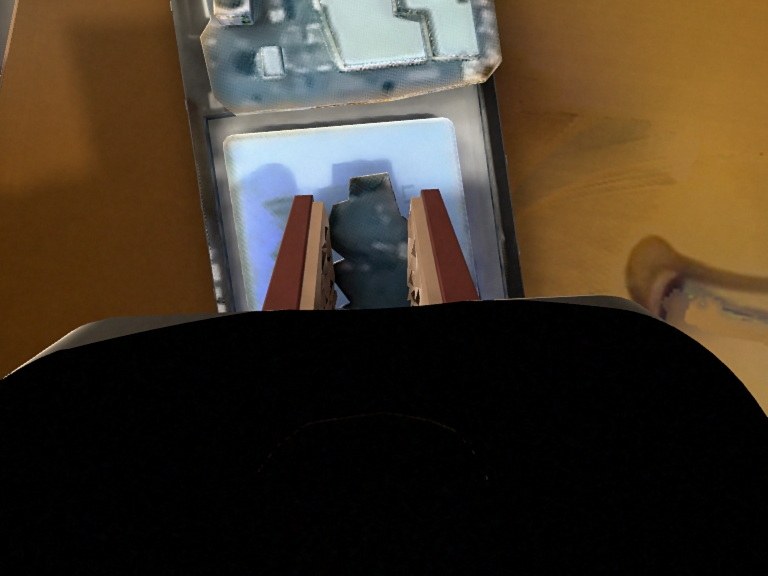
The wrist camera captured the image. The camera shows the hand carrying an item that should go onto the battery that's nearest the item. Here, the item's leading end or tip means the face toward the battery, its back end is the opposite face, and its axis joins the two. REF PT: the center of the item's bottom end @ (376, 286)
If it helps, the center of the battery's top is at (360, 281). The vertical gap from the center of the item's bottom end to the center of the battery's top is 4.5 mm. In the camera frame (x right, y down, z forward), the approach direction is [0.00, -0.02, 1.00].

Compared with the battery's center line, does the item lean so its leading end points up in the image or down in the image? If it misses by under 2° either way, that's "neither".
Up
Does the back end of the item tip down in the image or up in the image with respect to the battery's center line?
Down
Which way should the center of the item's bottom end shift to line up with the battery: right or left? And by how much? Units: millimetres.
Left, 3.7 mm
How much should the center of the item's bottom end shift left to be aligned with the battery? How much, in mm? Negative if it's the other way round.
3.7
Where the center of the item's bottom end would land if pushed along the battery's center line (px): (376, 286)
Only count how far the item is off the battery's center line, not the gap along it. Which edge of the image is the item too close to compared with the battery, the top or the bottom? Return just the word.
bottom
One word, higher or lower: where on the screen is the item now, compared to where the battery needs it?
lower
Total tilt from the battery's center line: 8°
